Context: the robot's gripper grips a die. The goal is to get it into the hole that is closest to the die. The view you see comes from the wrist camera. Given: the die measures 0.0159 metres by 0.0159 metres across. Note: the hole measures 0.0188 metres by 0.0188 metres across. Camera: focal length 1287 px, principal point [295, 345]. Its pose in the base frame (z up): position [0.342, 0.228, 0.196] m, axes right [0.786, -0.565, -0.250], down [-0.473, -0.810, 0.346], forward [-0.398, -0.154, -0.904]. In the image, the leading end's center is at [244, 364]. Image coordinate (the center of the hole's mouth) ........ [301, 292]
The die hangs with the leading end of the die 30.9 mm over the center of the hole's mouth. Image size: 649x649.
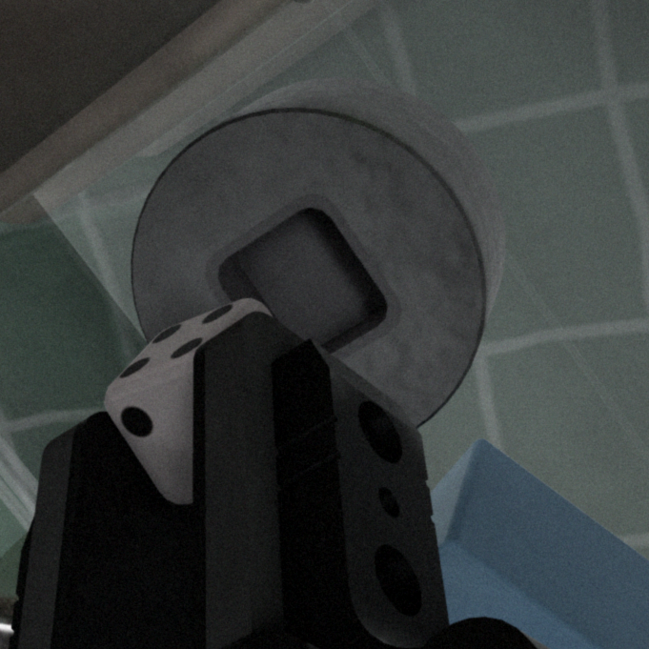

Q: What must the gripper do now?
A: Tilt the die's back end 8° right and 10° up in the image, pivoting on its leading end. Turn it 7° counterclockwise, as seen from its back end. Move the die 1.1 mm left and 1.5 mm down in the image. Then push it straight in.
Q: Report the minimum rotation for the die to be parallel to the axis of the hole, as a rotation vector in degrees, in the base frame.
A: [-4, 12, 0]
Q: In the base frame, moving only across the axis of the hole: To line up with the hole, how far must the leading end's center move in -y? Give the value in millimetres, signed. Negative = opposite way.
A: 0.6
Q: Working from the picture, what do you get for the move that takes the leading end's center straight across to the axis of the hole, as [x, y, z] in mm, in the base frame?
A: [-1.8, -0.6, 0.0]
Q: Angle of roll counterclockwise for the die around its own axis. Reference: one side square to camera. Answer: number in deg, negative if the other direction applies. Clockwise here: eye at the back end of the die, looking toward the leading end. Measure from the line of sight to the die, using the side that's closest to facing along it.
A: -25
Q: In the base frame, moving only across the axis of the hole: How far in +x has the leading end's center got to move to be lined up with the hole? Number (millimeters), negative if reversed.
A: -1.8
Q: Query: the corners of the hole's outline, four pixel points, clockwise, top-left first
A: [208, 269], [317, 198], [396, 315], [286, 380]
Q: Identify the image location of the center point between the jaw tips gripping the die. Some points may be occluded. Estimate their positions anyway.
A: [212, 467]
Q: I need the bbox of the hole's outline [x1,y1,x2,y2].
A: [208, 198, 396, 380]
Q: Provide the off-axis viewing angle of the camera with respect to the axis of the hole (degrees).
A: 23
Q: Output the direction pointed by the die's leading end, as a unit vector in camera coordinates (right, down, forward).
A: [0.38, -0.49, 0.79]
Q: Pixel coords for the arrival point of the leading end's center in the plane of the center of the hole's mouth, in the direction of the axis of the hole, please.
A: [309, 281]
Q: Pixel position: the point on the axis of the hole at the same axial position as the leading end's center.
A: [234, 376]
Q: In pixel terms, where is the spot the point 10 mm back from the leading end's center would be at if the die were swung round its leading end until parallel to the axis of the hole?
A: [217, 398]
